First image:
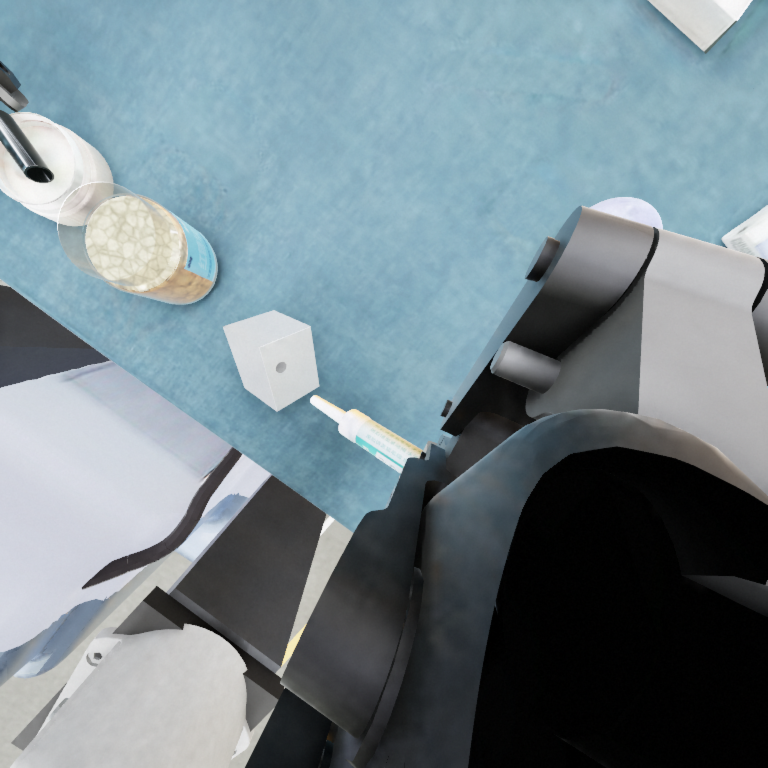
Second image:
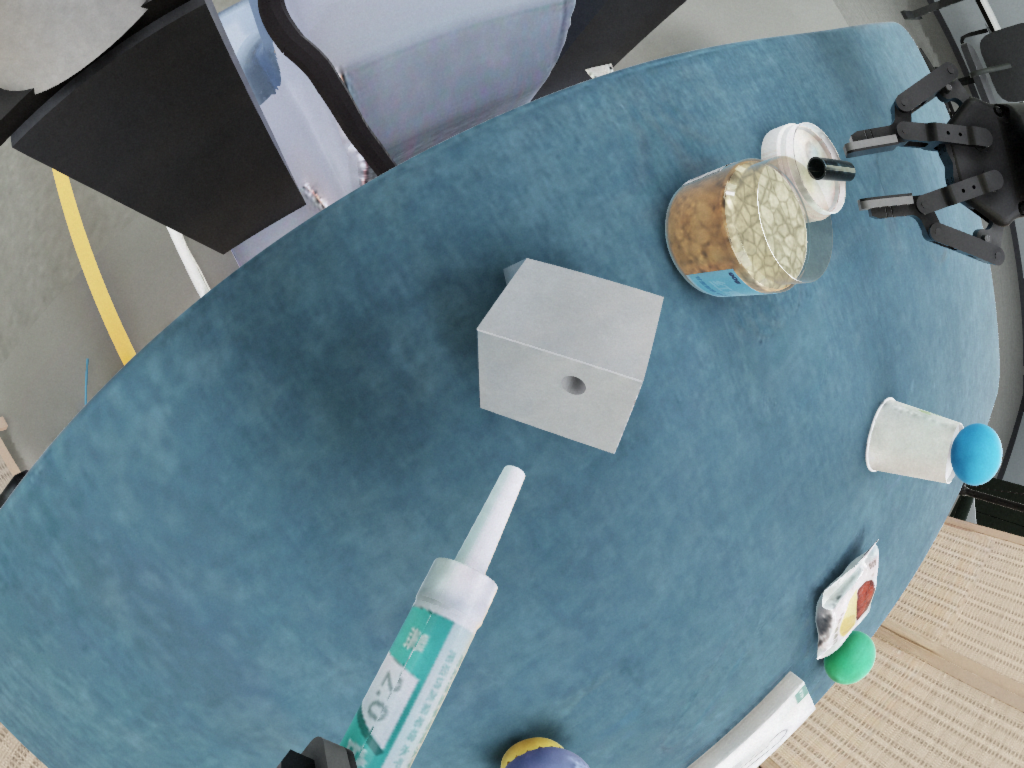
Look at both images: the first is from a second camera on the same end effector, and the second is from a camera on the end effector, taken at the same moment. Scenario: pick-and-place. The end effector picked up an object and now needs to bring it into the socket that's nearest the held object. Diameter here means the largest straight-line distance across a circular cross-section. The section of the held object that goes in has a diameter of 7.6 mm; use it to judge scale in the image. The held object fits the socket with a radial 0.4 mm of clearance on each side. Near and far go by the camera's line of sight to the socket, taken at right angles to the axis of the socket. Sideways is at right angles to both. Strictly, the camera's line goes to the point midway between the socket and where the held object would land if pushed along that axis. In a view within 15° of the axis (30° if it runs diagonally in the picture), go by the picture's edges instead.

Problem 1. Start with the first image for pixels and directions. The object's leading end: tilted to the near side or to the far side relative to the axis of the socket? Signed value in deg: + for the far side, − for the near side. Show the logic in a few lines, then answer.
If it were straight, the object would be seen about 50° from end-on
It's seen about 49° from end-on
Its tail end leans 50 - 49 = 1° to the near side, so its leading end points to the far side
Final answer: 1
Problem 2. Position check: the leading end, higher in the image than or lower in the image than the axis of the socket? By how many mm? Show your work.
Leading end at (313, 399), socket at (281, 367)
Gap along the axis ≈ 38.7 mm
Pushed straight in, it lands at (276, 376)
Its miss has a component of 9.7 px toward the bottom of the picture
Scale that way ≈ 1.48 px/mm
Offset = 9.7 / 1.48 = 6.6 mm
Final answer: lower, 6.6 mm
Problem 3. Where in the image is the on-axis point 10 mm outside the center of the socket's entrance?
(290, 372)
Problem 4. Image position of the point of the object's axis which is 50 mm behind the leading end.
(375, 438)
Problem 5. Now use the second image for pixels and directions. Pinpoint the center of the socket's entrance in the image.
(573, 385)
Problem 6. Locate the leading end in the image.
(514, 472)
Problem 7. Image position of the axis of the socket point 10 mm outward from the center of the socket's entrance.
(563, 408)
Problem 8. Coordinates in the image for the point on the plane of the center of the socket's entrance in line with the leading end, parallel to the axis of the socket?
(561, 371)
